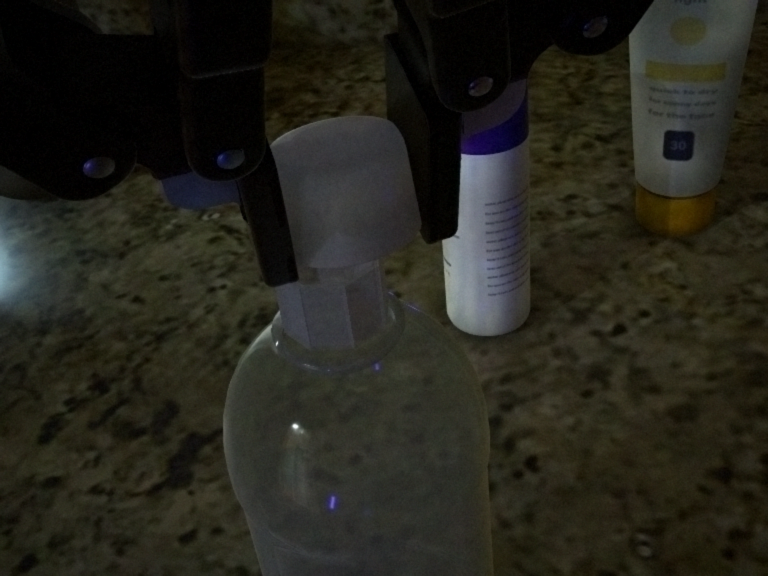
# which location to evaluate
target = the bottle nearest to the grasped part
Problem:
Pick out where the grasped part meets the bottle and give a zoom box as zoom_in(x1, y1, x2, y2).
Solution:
zoom_in(220, 80, 480, 340)
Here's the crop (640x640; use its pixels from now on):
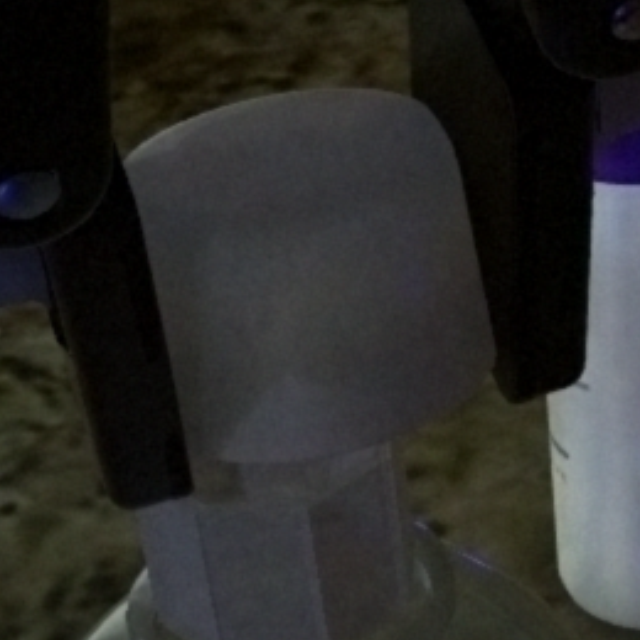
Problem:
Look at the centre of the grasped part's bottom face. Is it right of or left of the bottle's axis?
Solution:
right
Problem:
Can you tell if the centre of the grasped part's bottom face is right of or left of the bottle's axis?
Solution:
right
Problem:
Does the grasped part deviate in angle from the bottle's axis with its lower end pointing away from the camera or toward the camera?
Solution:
toward
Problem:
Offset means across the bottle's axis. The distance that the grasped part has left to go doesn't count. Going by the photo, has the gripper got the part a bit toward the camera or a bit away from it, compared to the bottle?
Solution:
A bit toward the camera, 1.9 mm.
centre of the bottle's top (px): (262, 431)
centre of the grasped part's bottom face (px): (321, 376)
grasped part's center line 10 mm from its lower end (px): (297, 260)
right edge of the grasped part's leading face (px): (496, 340)
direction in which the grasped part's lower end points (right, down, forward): [0.17, 0.86, 0.49]
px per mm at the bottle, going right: 12.5
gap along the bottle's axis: 5.6 mm
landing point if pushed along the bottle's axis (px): (330, 433)
